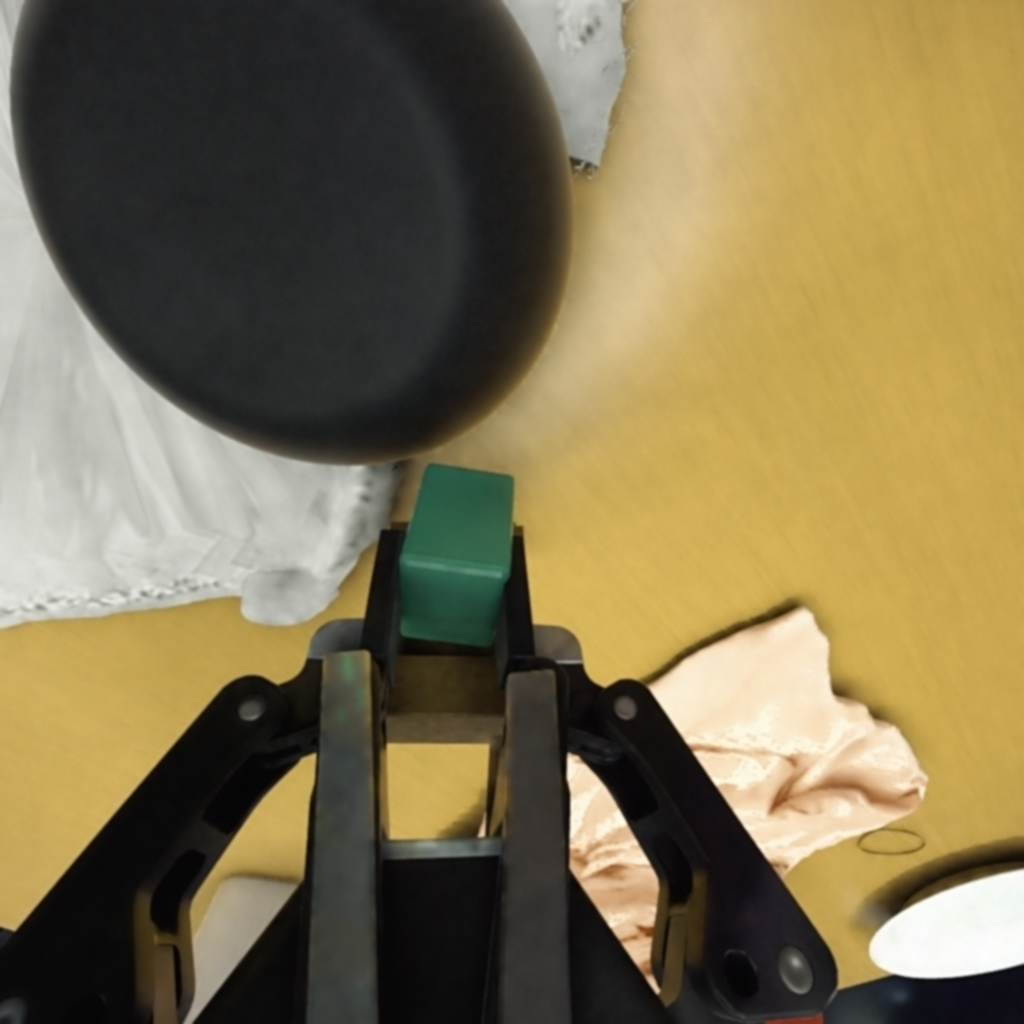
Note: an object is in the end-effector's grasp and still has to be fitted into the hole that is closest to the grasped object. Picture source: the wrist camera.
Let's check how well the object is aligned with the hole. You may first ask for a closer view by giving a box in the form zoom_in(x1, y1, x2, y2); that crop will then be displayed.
zoom_in(310, 430, 570, 690)
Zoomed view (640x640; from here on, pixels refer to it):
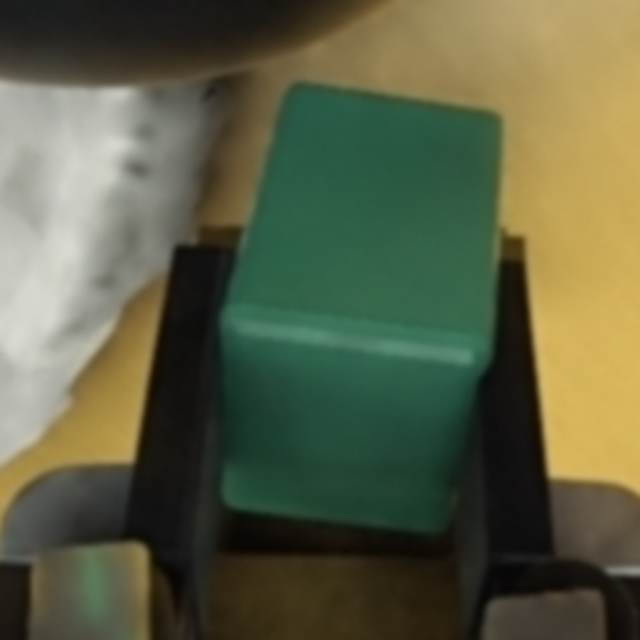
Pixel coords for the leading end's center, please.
(355, 395)
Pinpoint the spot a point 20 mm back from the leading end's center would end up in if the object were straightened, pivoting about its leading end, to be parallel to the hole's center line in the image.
(352, 309)
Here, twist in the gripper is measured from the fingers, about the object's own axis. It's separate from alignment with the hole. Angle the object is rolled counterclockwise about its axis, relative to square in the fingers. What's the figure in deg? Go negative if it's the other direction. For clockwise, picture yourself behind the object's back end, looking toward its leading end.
-6
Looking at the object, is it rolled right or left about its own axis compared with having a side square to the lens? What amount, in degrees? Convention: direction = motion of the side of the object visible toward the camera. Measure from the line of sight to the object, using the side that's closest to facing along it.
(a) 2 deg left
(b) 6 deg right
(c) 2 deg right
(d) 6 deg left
a
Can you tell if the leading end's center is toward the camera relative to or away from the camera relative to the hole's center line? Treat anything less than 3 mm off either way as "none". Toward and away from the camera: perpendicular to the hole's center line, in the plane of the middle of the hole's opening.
none
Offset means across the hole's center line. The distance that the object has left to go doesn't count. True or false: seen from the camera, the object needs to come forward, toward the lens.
False
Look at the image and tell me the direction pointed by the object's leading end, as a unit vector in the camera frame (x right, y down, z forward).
[-0.16, 0.71, 0.68]
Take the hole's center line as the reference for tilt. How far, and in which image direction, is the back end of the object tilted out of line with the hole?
6° to the right
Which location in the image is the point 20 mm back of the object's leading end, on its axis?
(367, 299)
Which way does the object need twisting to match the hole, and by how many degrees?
Counterclockwise, 4°
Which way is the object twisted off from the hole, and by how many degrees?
Clockwise, 4°
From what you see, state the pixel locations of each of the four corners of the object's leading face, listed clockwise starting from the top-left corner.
(279, 273), (467, 299), (446, 540), (220, 512)
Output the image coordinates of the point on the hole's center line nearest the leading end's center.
(342, 384)
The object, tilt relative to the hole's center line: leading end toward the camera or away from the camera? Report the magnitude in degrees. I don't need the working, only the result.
4 deg toward
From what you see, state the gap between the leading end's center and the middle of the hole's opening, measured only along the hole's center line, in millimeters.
4.7
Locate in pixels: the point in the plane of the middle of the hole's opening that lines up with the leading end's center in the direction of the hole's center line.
(356, 413)
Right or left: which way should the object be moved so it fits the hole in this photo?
left
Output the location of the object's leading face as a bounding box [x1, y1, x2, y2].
[220, 273, 467, 540]
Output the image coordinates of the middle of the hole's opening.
(343, 402)
